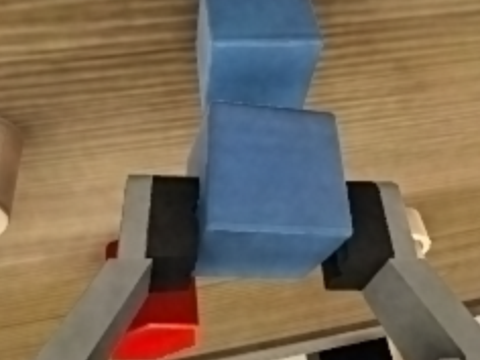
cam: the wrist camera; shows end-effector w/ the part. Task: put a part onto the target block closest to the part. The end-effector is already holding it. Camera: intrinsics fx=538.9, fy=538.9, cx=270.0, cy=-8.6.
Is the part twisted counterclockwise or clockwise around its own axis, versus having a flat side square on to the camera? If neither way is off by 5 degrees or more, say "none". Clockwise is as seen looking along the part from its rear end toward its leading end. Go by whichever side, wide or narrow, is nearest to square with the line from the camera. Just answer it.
Clockwise
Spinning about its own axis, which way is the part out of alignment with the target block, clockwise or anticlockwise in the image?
It's out clockwise.
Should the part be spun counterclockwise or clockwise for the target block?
Counterclockwise
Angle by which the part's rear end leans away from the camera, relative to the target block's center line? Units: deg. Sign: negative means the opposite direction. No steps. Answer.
4
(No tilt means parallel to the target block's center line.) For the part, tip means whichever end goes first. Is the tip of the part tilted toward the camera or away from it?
toward
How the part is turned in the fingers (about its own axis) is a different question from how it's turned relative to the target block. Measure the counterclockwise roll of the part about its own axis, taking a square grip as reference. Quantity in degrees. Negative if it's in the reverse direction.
-5
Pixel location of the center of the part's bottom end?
(258, 134)
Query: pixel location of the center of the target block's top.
(261, 82)
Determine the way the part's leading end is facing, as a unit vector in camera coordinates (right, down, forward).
[-0.06, -0.72, 0.69]
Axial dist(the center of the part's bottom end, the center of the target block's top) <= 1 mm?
No
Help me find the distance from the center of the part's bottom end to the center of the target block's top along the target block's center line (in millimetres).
15.2
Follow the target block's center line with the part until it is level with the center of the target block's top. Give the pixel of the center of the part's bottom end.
(248, 85)
